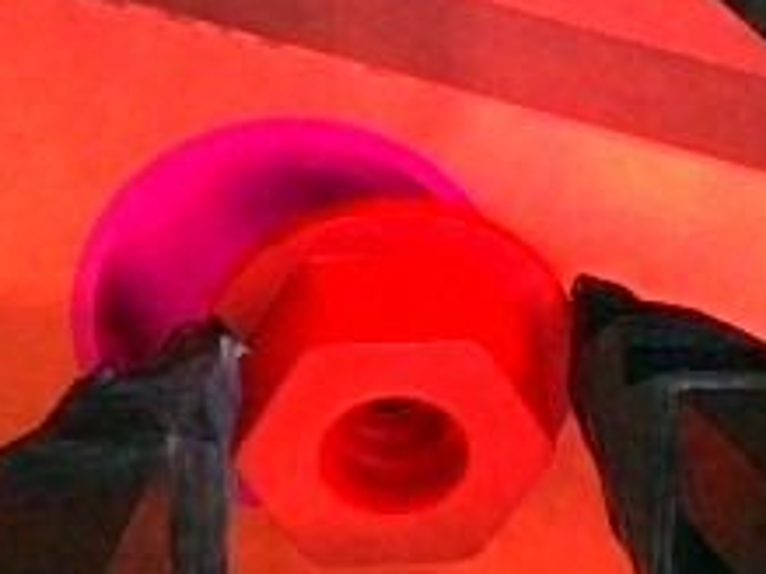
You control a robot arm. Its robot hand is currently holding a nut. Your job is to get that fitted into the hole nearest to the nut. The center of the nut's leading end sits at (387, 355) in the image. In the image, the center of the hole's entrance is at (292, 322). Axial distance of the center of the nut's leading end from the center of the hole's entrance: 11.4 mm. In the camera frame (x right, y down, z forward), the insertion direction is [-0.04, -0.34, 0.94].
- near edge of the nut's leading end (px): (392, 194)
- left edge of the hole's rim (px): (93, 321)
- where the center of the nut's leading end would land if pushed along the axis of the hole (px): (384, 296)
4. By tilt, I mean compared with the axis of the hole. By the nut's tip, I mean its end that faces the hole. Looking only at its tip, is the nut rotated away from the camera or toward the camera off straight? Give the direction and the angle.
Toward the camera, 9°
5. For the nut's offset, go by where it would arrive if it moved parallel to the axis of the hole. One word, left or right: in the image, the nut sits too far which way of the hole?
right
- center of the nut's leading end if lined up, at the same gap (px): (288, 383)
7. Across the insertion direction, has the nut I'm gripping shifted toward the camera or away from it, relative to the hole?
It has shifted toward the camera.
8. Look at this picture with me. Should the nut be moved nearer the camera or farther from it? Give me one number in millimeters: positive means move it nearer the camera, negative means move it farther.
-3 mm
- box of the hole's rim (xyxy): [93, 139, 488, 491]
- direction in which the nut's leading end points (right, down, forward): [-0.05, -0.48, 0.88]
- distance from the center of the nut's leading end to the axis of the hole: 0.9 cm
